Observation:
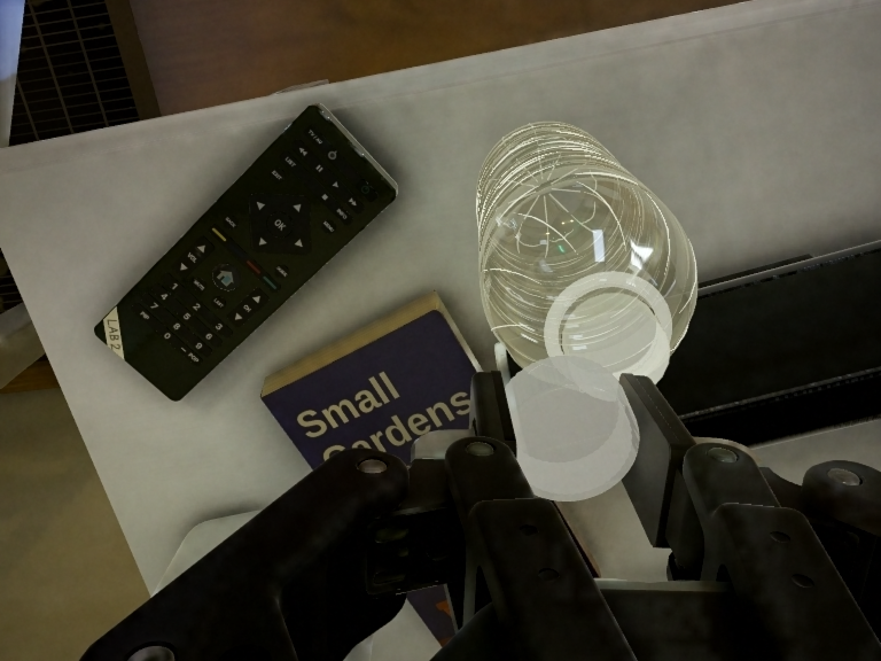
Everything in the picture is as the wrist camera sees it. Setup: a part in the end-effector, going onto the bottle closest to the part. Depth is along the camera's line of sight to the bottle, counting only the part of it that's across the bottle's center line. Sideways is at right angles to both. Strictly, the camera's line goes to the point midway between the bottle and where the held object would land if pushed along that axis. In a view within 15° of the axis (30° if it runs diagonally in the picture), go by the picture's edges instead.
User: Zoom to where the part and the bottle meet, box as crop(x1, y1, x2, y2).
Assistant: crop(350, 190, 750, 590)
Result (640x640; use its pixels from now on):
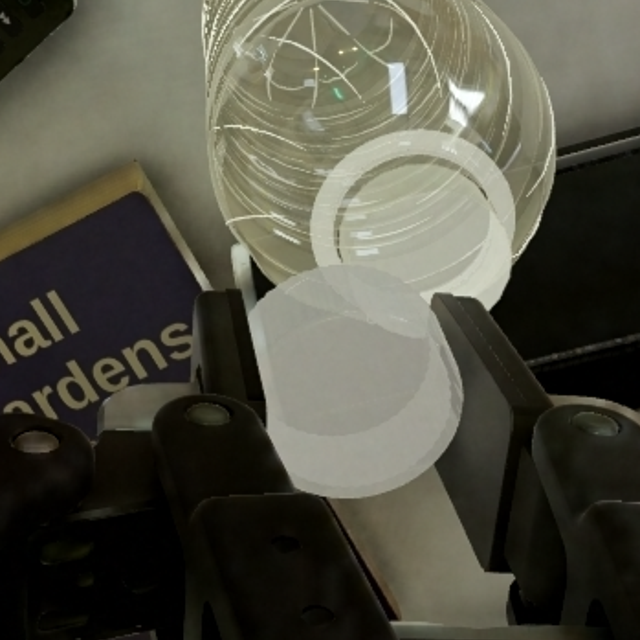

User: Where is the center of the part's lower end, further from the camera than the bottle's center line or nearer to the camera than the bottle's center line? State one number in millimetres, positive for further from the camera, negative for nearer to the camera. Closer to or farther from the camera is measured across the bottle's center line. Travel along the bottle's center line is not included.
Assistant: 2.4

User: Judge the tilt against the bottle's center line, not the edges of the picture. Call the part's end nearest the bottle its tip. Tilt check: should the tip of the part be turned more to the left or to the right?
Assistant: right

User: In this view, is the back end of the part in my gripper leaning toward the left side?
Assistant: No

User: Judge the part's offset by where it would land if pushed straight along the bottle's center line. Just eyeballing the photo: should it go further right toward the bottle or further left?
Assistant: It should go further right.

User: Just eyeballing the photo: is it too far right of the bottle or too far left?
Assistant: It's too far left.

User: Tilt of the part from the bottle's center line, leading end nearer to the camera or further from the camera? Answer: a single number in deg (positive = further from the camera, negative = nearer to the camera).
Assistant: -1

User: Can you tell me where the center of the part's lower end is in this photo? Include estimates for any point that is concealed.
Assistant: (337, 358)

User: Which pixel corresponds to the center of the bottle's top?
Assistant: (429, 266)

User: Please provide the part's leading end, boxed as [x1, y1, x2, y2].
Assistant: [233, 263, 443, 446]

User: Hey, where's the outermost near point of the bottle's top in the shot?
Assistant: (406, 194)

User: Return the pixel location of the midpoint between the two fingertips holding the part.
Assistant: (327, 355)

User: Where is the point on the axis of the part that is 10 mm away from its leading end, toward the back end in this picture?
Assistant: (349, 396)

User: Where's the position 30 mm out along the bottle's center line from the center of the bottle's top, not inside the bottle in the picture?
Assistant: (475, 369)

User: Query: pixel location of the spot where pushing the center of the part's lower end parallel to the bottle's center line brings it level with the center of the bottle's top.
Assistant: (327, 313)
